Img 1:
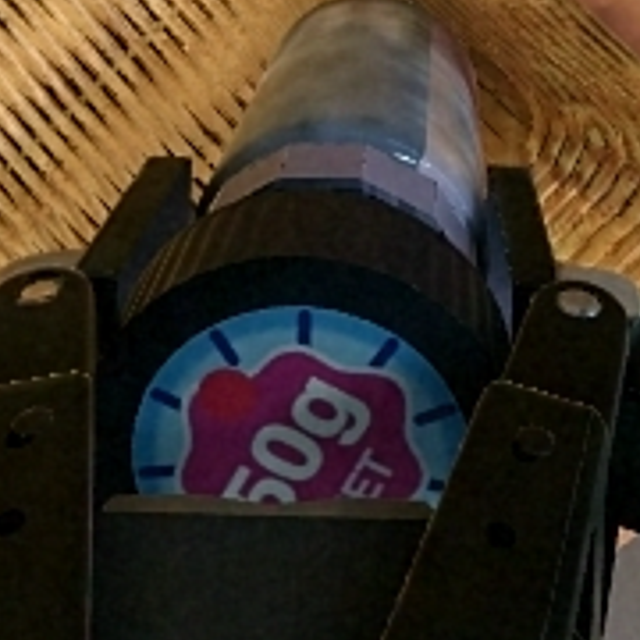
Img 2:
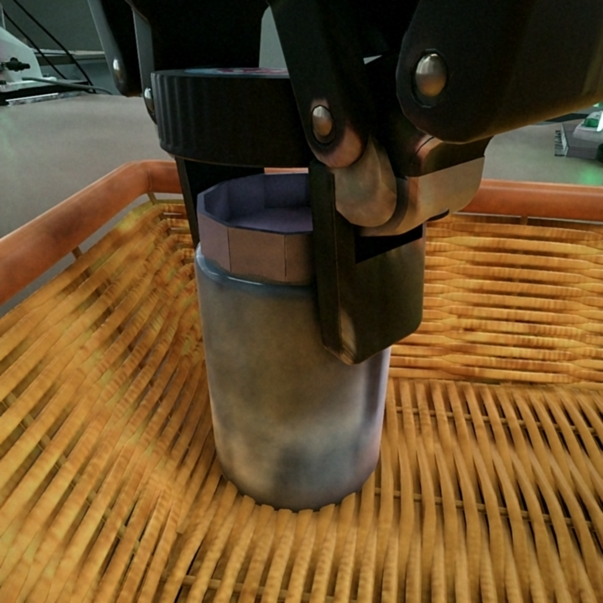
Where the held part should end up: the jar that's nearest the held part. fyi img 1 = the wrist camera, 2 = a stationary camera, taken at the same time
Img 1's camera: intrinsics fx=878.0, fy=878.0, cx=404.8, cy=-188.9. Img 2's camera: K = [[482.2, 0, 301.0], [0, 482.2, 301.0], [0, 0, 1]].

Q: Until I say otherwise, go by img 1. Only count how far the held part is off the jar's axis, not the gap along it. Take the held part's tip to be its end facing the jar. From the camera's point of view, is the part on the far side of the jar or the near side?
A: The near side
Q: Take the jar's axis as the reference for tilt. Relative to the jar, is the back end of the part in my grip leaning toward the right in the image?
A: Yes
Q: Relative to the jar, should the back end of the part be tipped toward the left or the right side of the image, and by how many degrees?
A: Toward the left side, 2 degrees
